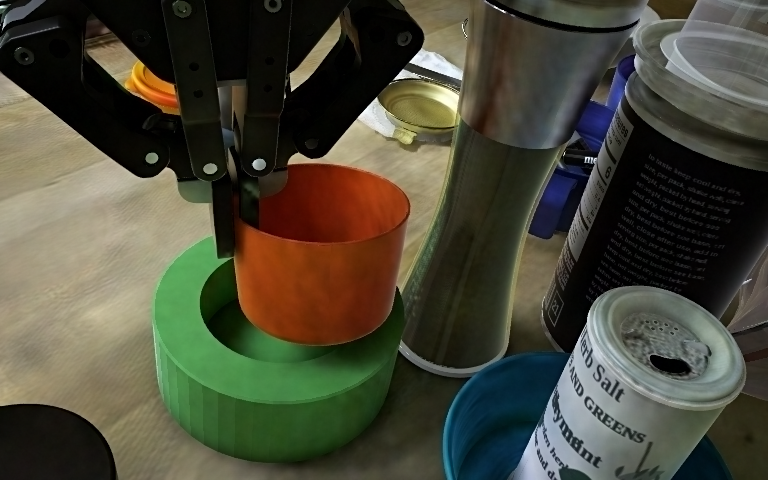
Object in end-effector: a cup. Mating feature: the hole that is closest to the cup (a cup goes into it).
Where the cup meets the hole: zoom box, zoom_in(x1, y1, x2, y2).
zoom_in(80, 130, 430, 480)
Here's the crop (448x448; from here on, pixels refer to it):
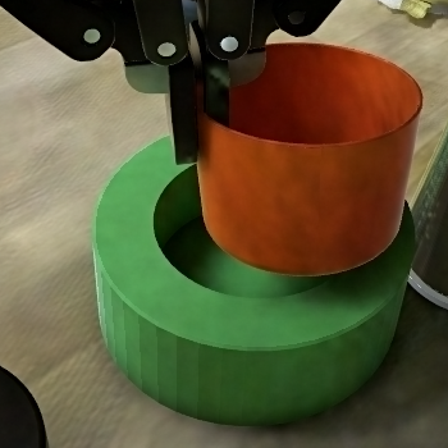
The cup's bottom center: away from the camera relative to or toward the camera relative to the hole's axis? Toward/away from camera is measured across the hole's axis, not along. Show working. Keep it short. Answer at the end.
Bottom at (302, 222), hole at (259, 218)
Gap along the axis ≈ 5.6 mm
Pushed straight in, it lands at (301, 234)
Its miss has a component of 11.8 px toward the camera
Scale that way ≈ 2.09 px/mm
Offset = 11.8 / 2.09 = 5.6 mm
Answer: Toward
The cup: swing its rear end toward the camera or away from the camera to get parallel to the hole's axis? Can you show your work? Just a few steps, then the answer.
Bottom at (302, 222)
50 mm back along its center line: (308, 90)
If it were straight, that would be at (317, 107)
The difference has a component of 18.4 px away from the camera
At about 1.98 px/mm, that's 18.4 / 1.98 = 9.3 mm
Its rear end leans asin(9.3 / 50) = 11° that way, so its bottom points toward the camera
Answer: Toward
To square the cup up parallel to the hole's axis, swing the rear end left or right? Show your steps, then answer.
Bottom at (302, 222)
50 mm back along its center line: (308, 90)
If it were straight, that would be at (317, 107)
The difference has a component of 10.1 px left
At about 3.27 px/mm, that's 10.1 / 3.27 = 3.1 mm
Its rear end leans asin(3.1 / 50) = 4° that way, so its bottom points right
Answer: Right
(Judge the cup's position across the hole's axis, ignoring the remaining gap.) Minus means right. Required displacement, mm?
15.0 mm
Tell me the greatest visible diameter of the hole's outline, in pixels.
207 px
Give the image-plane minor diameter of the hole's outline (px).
147 px
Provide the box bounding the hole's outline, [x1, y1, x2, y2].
[154, 151, 360, 298]
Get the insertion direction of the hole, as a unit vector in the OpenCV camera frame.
[-0.15, 0.76, 0.63]
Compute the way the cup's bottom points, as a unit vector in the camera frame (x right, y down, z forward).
[-0.08, 0.87, 0.49]
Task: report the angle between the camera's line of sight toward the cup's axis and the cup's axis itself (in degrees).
55°
